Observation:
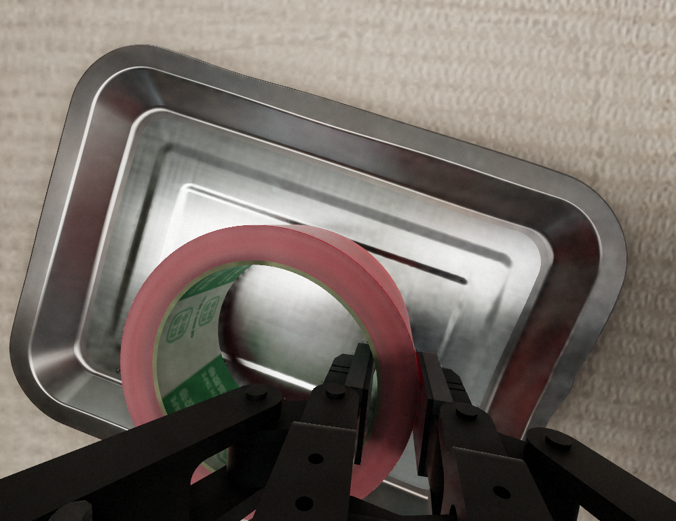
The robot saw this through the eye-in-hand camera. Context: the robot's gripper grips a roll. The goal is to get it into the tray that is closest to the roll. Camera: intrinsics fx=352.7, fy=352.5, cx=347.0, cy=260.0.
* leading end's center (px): (296, 337)
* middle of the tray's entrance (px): (291, 310)
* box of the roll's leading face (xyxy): [191, 225, 410, 443]
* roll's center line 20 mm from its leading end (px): (282, 353)
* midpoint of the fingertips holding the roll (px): (393, 381)
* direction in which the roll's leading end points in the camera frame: [0.12, -0.10, 0.99]
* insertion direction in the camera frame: [0.08, -0.08, 0.99]
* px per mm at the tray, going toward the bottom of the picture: 2.1
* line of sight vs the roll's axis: 24 degrees
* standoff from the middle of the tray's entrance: 0.005 m
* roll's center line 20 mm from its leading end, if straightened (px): (285, 352)
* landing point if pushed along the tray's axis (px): (298, 334)
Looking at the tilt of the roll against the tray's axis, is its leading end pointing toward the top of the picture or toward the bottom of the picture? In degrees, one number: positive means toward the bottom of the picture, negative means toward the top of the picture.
-1
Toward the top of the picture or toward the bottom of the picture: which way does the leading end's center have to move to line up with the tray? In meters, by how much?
up, 0.011 m
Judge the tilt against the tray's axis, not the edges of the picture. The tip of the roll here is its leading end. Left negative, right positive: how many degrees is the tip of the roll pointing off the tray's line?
3°
